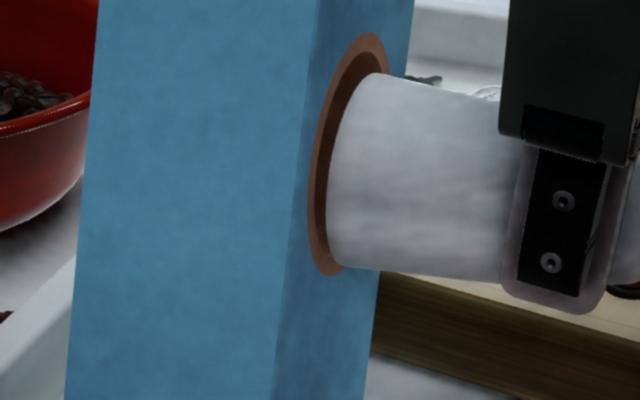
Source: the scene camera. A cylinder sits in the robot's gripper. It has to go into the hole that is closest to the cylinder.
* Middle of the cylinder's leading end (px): (359, 169)
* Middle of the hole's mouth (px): (351, 154)
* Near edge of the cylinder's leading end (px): (329, 164)
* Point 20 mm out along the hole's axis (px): (434, 169)
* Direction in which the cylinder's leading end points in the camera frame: [-0.93, -0.17, 0.32]
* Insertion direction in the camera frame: [-0.93, -0.18, 0.31]
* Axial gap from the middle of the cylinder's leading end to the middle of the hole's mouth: 0.0022 m
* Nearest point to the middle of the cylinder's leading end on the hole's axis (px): (360, 156)
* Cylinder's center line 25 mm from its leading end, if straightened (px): (463, 188)
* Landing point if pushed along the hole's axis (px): (350, 167)
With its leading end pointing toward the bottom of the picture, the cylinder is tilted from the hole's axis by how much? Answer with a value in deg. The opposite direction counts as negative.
0
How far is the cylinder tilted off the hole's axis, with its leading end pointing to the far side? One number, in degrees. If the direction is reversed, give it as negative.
1
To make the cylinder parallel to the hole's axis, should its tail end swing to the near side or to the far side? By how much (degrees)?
1° to the far side
